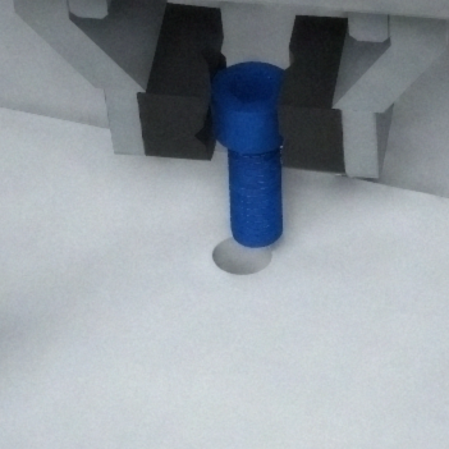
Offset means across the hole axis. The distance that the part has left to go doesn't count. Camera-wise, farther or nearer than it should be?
Farther

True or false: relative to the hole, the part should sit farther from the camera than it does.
False

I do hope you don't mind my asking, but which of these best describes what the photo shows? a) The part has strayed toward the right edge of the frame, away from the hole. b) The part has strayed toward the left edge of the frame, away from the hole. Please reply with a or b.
a

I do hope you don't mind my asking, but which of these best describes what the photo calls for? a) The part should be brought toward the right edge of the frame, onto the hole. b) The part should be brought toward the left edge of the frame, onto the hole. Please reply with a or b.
b

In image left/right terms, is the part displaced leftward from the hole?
No
